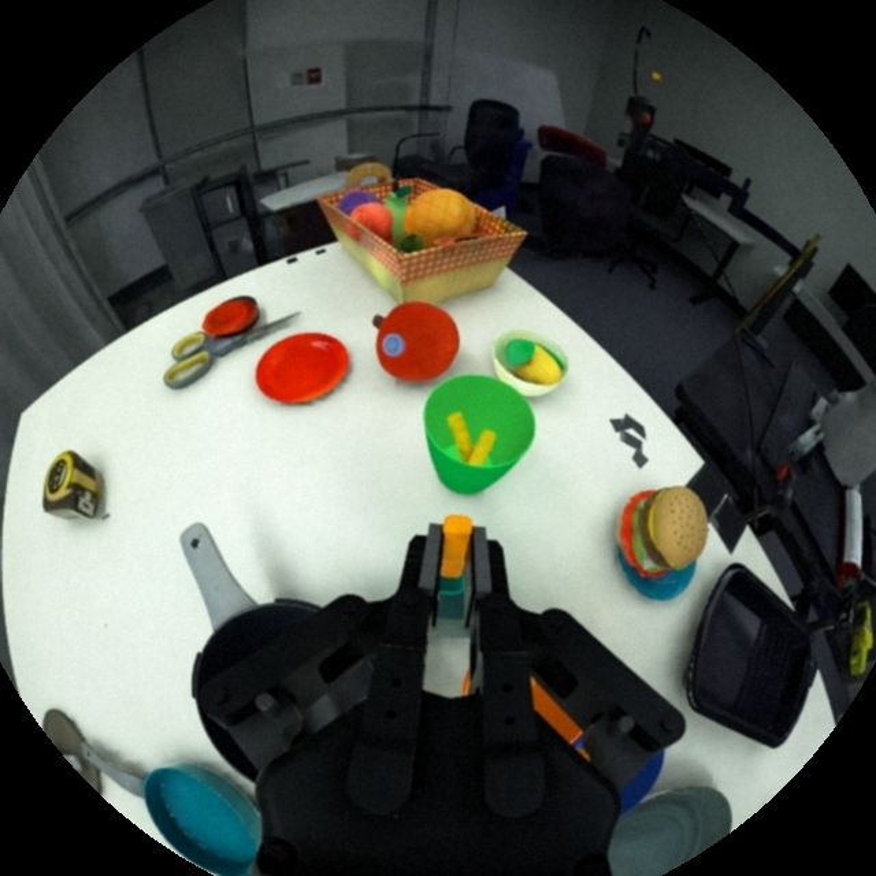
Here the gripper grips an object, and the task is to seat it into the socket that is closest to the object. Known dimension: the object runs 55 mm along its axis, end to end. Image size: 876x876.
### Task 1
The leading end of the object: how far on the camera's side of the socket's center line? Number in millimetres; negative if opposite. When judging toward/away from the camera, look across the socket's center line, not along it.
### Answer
2.8
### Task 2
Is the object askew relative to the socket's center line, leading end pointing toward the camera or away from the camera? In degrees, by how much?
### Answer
9 deg away
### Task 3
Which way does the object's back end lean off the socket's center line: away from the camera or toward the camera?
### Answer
Toward
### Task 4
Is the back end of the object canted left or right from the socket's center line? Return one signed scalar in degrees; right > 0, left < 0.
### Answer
3
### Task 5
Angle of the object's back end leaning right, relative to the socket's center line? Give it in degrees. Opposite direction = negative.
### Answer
3
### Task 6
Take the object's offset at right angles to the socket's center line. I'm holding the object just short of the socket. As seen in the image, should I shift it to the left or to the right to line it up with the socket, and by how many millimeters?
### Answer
To the left, 1.2 mm
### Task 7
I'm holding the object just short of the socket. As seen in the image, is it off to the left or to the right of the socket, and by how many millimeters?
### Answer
To the right, 1.2 mm
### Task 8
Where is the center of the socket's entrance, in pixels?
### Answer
(449, 581)
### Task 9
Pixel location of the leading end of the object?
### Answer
(451, 570)
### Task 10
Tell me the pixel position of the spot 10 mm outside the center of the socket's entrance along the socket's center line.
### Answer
(448, 573)
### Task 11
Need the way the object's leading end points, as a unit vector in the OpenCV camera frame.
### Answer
[-0.02, 0.66, 0.75]
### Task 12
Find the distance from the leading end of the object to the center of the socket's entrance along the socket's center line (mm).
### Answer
19.8
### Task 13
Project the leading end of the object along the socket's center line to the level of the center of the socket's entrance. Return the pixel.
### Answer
(451, 585)
